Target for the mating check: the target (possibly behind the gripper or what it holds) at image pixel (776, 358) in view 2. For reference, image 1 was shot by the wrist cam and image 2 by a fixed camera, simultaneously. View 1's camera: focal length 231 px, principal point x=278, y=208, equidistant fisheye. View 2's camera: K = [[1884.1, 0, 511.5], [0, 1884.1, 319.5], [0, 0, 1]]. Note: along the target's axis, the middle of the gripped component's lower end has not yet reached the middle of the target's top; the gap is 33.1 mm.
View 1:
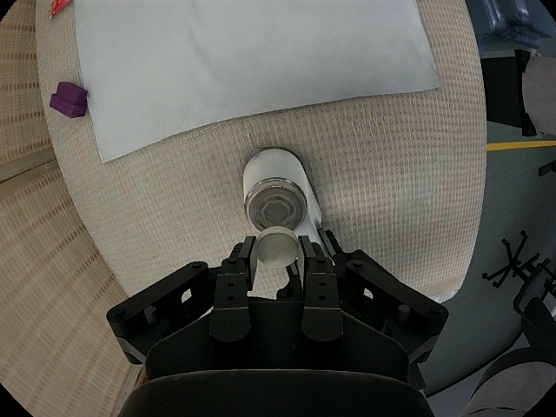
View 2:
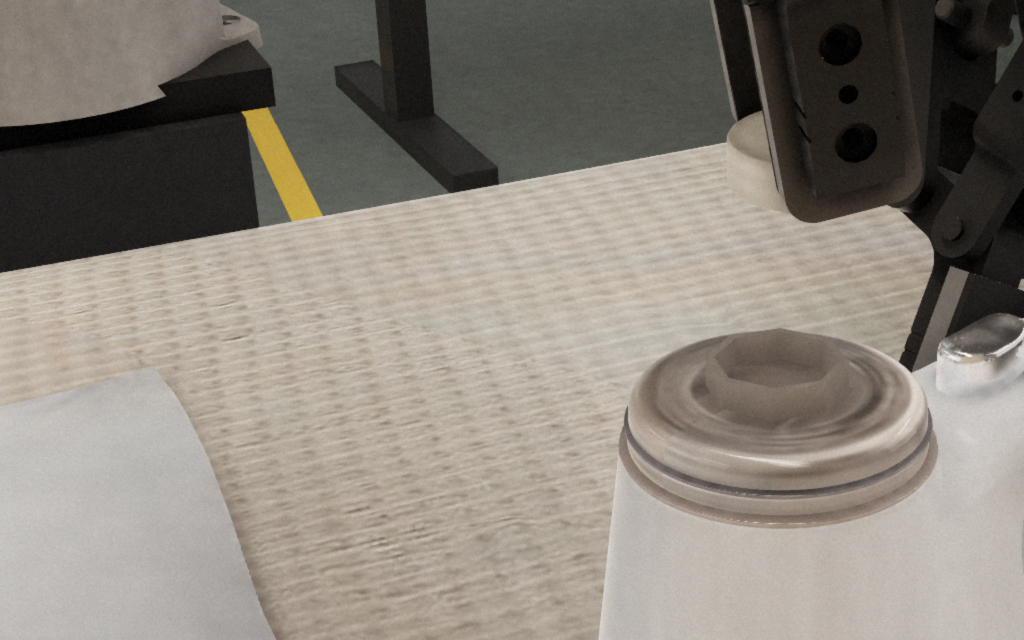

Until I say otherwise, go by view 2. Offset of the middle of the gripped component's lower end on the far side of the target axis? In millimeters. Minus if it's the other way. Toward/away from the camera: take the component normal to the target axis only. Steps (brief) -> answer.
View 2: leading end at x=817, y=178, target at x=776, y=358
View 1: leading end at x=277, y=244, target at x=276, y=215
Let g be the gap along the axis, d the offset away from view 2's camera, and s the offset to the right in view 2
s ≈ 6.7 mm
In view 2 it looks 30.3 mm out along the axis: 0.89 g + 0.45 d - 0.01 s = 30.3
In view 1 it looks 0.0 mm across the axis (right is positive): 0.97 d - 0.26 s = 0.0
Solving: g = 33.2 mm, d = 1.8 mm
Final answer: 1.8

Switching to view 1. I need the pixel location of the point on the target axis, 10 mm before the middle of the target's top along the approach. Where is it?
x=276, y=221

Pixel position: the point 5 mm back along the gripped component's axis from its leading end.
x=277, y=248

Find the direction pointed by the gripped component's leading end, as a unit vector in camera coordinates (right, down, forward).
[-0.01, -0.40, 0.92]

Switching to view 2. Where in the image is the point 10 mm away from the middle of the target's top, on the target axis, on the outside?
x=776, y=307

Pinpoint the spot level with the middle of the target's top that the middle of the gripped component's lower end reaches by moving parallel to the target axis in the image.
x=815, y=354

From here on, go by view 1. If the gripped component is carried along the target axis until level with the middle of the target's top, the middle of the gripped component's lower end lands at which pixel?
x=276, y=223

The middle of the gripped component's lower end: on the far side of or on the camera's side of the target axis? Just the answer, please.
Far side

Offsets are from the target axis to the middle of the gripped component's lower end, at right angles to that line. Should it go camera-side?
Yes.
